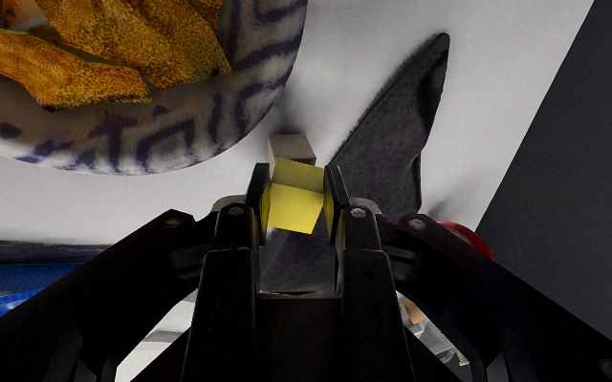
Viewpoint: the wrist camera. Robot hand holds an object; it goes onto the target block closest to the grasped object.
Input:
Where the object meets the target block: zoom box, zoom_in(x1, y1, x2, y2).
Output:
zoom_in(250, 140, 350, 240)
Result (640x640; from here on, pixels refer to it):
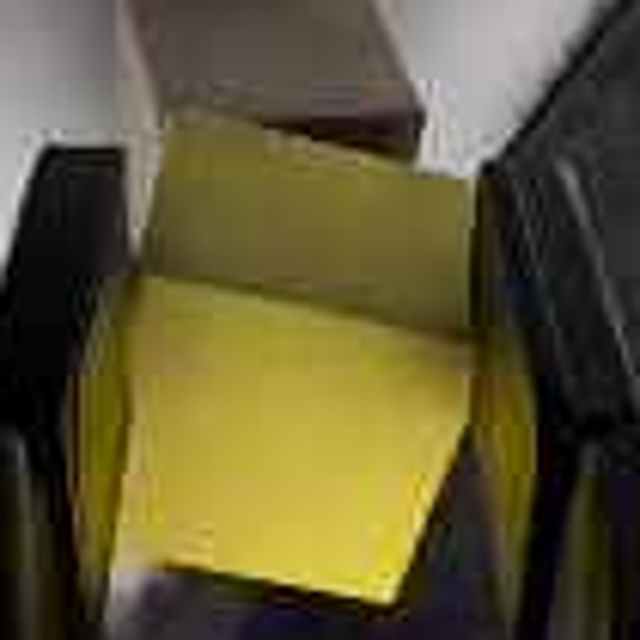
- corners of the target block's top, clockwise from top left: [160, 125], [432, 111], [395, 280], [146, 302]
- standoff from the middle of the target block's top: 7 mm

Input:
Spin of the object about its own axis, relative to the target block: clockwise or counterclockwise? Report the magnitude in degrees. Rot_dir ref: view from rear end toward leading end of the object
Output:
clockwise, 9°

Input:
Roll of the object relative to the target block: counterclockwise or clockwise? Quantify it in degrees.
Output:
clockwise, 9°
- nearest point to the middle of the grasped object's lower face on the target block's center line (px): [305, 254]
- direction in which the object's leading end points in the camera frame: [-0.04, -0.55, 0.83]

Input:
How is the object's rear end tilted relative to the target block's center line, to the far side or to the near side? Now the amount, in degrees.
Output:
near side, 15°

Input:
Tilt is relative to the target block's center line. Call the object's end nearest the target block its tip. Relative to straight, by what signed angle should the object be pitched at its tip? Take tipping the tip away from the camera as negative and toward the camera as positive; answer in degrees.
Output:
+15°

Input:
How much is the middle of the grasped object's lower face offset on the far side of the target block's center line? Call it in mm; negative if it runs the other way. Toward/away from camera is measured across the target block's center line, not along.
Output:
1
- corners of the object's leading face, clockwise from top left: [169, 101], [477, 177], [388, 418], [106, 358]
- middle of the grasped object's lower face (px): [286, 270]
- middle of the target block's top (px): [286, 208]

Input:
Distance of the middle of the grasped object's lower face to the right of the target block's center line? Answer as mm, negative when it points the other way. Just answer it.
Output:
-2
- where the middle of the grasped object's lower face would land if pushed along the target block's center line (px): [268, 224]

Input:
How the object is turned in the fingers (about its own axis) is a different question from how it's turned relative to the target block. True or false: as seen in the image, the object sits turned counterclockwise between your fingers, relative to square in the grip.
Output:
False

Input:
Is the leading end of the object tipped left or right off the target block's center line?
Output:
right

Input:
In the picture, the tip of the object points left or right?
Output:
right
